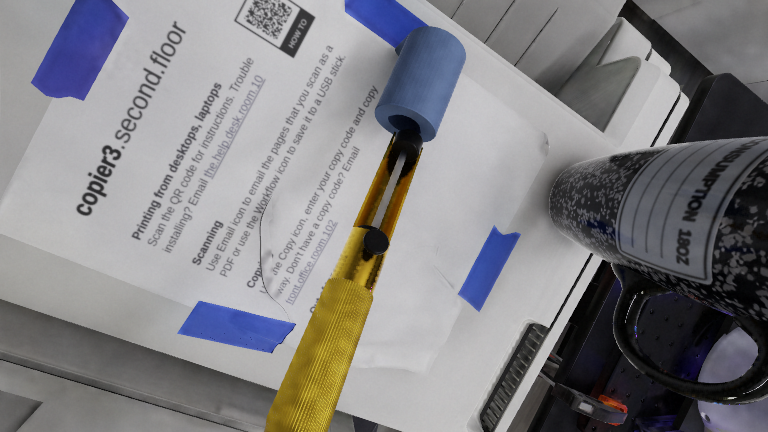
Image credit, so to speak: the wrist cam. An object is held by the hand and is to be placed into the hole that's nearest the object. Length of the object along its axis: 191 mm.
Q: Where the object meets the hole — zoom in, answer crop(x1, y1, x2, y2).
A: crop(320, 50, 500, 230)
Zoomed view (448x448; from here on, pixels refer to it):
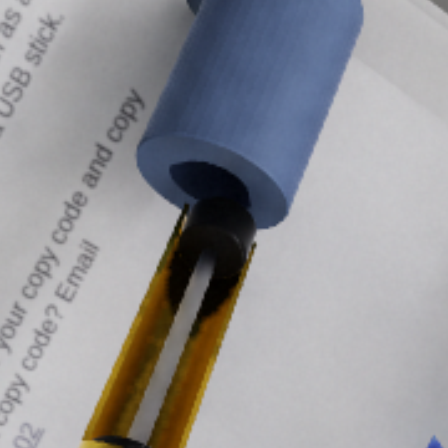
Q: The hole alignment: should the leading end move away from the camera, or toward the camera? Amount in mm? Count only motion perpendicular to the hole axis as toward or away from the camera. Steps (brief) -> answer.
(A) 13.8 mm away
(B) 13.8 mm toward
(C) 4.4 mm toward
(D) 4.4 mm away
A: Leading end at [221, 222], hole at [210, 186]
Gap along the axis ≈ 4.9 mm
Pushed straight in, it lands at [229, 204]
Its miss has a component of 9.1 px away from the camera
Scale that way ≈ 2.08 px/mm
Offset = 9.1 / 2.08 = 4.4 mm
So: C
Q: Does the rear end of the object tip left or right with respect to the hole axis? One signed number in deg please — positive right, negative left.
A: 0
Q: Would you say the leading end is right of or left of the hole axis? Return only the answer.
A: right
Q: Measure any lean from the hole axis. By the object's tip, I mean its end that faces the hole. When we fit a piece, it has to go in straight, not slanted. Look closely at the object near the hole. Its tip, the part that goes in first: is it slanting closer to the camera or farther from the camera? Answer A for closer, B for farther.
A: B
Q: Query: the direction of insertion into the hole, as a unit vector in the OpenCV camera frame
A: [0.37, -0.90, 0.22]
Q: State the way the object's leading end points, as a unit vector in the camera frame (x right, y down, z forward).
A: [0.29, -0.76, 0.58]
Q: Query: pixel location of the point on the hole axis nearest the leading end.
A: [202, 205]
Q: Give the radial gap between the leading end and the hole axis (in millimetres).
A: 6.9
